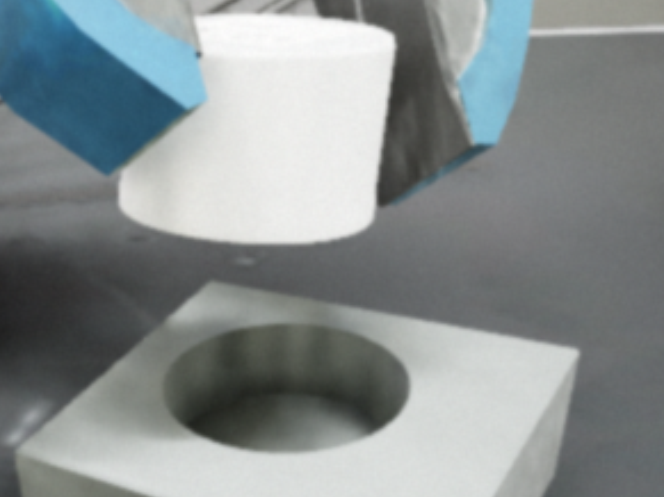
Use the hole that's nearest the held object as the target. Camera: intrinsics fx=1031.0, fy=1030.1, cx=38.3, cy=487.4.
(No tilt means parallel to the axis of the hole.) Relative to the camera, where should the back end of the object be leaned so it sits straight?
Toward the camera

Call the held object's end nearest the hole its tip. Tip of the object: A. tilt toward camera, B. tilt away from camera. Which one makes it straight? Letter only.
B

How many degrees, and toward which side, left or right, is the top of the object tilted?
6 degrees, right

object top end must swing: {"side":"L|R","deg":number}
{"side":"L","deg":6}

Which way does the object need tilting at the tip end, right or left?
Right

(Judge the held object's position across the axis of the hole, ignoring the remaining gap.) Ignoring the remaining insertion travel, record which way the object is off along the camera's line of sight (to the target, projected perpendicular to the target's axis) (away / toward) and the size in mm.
Away, 3 mm

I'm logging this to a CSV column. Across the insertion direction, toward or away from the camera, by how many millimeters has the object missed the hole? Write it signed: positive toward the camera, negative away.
-3

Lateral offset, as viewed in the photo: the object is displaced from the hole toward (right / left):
Left
